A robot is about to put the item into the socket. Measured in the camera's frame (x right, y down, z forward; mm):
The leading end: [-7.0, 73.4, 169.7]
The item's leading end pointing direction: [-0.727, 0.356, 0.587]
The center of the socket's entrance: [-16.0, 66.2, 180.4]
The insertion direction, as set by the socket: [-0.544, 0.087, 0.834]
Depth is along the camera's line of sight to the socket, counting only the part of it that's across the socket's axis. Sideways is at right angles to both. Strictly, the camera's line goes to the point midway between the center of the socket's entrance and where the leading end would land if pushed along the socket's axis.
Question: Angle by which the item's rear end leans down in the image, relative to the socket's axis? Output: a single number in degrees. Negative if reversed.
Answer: -22.9

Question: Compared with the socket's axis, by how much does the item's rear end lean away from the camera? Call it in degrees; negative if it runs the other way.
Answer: +5.6

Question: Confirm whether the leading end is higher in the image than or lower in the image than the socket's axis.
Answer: lower

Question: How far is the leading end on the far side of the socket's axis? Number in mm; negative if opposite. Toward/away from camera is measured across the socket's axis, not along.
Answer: +6.0
